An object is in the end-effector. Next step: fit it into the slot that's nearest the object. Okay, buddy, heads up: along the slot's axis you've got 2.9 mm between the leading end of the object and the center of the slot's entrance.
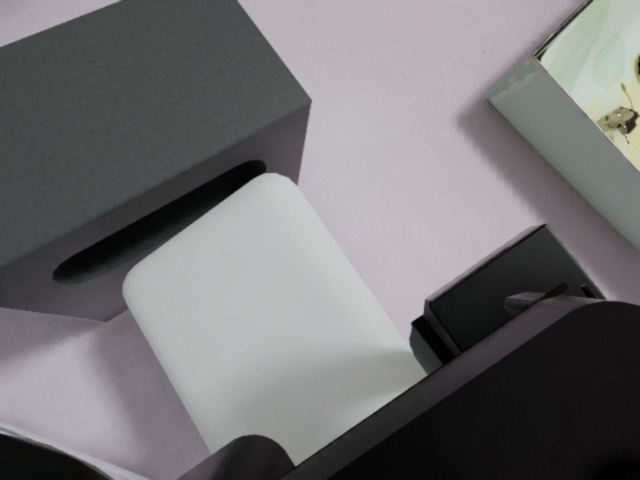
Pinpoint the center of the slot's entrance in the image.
(170, 221)
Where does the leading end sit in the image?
(198, 222)
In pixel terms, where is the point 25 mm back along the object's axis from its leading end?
(236, 282)
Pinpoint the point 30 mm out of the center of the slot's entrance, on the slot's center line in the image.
(219, 297)
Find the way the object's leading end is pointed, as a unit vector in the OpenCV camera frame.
[-0.56, -0.81, 0.17]
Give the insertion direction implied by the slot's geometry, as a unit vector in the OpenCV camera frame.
[-0.57, -0.81, 0.15]
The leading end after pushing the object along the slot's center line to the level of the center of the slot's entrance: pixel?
(194, 215)
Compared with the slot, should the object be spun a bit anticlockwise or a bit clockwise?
clockwise
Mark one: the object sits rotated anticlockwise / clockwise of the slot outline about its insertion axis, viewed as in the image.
anticlockwise
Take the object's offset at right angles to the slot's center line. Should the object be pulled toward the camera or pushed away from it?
pulled
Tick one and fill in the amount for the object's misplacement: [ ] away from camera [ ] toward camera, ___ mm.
Away from camera, 5.8 mm
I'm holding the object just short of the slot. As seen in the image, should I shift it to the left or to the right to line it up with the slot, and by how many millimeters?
To the left, 7.3 mm
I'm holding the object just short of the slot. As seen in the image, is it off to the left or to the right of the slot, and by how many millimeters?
To the right, 7.3 mm
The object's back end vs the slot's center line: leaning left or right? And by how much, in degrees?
1 degree left
